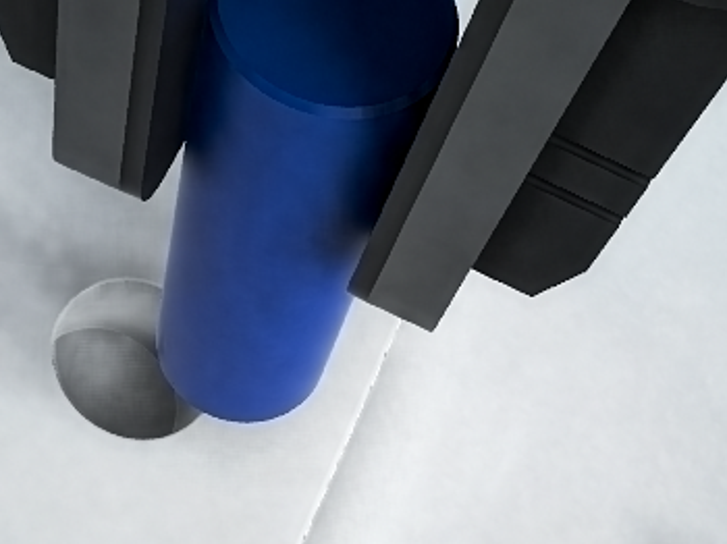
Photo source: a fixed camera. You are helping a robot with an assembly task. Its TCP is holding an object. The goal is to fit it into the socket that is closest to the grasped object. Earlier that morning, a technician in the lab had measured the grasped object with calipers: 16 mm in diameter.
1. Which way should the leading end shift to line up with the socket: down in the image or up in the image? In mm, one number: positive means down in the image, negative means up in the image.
-2.6
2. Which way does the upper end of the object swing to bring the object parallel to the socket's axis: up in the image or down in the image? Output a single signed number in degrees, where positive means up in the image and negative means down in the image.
-4
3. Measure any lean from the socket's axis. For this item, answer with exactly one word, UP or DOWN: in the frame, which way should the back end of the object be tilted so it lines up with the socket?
DOWN
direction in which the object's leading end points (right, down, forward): [-0.15, 0.37, 0.92]
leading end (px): (241, 345)
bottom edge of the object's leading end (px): (241, 424)
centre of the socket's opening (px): (136, 357)
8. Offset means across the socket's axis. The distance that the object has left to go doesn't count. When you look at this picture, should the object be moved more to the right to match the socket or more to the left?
left
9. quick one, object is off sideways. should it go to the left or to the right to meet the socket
to the left
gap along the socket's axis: 13.0 mm
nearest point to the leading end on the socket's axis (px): (174, 309)
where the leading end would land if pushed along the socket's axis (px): (197, 390)
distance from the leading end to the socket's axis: 7.0 mm
